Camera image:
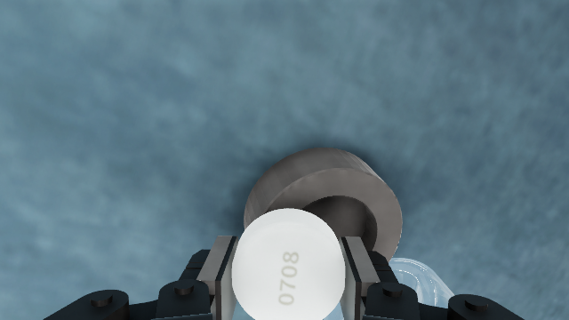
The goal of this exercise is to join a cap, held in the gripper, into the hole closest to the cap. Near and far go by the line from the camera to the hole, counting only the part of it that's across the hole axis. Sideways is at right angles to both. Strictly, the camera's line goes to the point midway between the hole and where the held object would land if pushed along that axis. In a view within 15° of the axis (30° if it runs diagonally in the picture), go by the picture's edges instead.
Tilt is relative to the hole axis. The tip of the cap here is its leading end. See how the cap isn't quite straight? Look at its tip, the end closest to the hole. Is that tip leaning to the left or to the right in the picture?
Right

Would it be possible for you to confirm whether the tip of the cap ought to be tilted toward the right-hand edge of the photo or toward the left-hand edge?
It ought to be tilted toward the left-hand edge.

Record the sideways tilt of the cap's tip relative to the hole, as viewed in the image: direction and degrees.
Right, 8°

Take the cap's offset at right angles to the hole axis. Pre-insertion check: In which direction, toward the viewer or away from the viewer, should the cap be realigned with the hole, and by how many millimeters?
Away from the viewer, 7.0 mm

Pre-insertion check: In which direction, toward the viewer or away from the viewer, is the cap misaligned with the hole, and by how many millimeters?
Toward the viewer, 7.0 mm

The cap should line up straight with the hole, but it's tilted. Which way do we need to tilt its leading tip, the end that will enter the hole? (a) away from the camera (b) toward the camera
b

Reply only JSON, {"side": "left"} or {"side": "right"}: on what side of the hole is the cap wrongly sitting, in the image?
{"side": "left"}

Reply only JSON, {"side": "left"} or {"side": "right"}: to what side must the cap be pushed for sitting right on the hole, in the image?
{"side": "right"}
